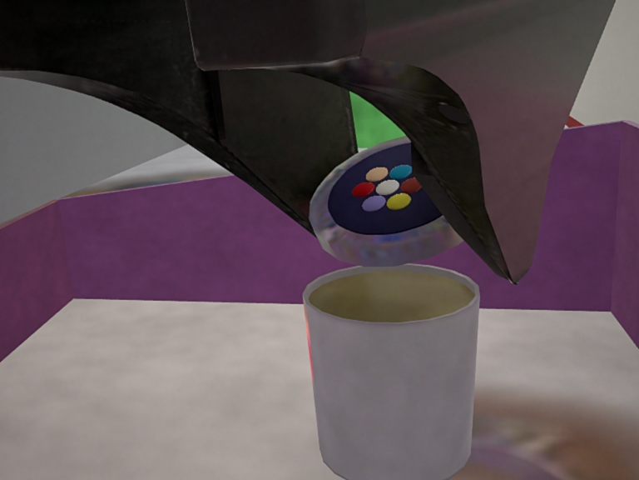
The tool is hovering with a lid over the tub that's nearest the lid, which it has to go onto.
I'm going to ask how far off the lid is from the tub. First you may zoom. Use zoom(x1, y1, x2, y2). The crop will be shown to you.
zoom(190, 70, 510, 390)
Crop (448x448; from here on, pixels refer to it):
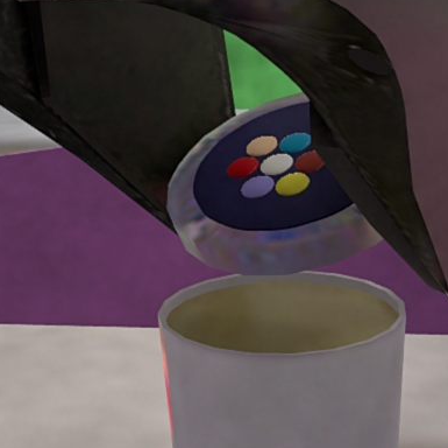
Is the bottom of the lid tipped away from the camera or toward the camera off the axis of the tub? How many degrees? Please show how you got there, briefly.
If it were straight, the lid would be seen about 77° from end-on
It's seen about 55° from end-on
Its rear end leans 77 - 55 = 22° toward the camera, so its bottom points away from the camera
Answer: Away, 22°
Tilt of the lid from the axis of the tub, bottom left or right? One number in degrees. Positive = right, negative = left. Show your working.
Bottom at (300, 185)
10 mm back along its center line: (286, 140)
If it were straight, that would be at (299, 130)
The difference has a component of 13.7 px left
At about 5.73 px/mm, that's 13.7 / 5.73 = 2.4 mm
Its rear end leans asin(2.4 / 10) = 14° that way, so its bottom points right
Answer: 14
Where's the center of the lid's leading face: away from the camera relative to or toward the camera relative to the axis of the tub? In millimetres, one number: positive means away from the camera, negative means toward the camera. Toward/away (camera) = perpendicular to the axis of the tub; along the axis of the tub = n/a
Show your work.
Bottom at (300, 185), tub at (280, 307)
Gap along the axis ≈ 20.6 mm
Pushed straight on, it lands at (303, 293)
Its miss has a component of 13.8 px away from the camera
Scale that way ≈ 1.84 px/mm
Offset = 13.8 / 1.84 = 7.5 mm
Answer: 7.5
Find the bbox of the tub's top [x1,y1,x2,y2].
[201, 282, 361, 336]
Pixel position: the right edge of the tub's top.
(361, 306)
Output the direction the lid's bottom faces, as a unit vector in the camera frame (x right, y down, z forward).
[0.32, 0.75, 0.57]
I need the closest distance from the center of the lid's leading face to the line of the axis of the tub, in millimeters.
8.5 mm
